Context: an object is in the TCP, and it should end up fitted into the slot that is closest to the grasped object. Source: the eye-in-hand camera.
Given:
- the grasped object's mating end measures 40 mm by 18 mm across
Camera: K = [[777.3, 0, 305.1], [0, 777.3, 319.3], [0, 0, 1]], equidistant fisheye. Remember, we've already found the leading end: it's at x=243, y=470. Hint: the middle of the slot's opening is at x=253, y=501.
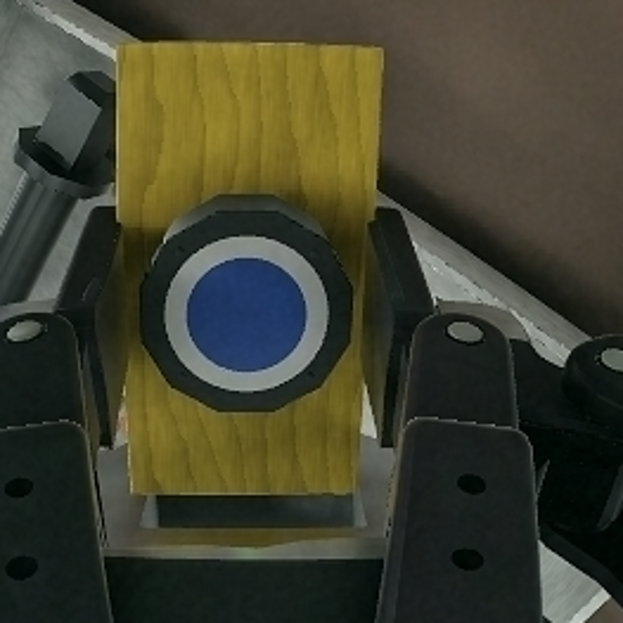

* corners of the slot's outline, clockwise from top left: x=152, y=476, x=356, y=476, x=366, y=526, x=139, y=527
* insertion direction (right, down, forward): [-0.01, 0.95, 0.30]
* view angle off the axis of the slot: 59°
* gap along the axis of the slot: 6.0 mm
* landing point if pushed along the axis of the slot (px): x=244, y=498
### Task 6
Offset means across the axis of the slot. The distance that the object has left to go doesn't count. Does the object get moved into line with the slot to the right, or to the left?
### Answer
right
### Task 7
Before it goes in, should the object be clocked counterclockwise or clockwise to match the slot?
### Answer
clockwise
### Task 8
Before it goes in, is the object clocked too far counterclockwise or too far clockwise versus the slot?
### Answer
counterclockwise
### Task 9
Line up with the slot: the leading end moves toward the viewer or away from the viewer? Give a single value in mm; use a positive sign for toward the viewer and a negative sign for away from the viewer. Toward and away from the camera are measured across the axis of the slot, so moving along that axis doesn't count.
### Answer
1.2
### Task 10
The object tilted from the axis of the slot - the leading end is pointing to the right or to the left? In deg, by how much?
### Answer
left, 1°
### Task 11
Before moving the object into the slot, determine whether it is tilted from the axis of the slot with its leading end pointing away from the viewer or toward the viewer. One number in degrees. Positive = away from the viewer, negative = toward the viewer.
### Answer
1
